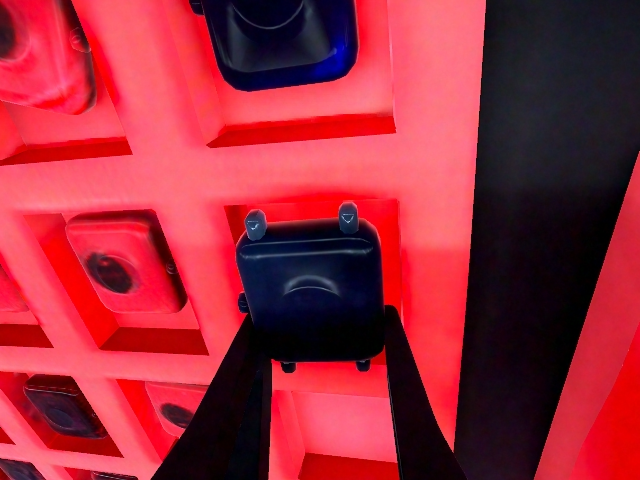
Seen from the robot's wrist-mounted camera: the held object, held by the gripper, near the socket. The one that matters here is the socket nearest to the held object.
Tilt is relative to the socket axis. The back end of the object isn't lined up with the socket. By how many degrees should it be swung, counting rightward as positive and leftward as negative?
-6°

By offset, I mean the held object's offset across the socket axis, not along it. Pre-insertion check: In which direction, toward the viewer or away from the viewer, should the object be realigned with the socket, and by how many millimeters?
Away from the viewer, 11.2 mm

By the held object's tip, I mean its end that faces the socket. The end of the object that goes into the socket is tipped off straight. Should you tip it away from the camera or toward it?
toward
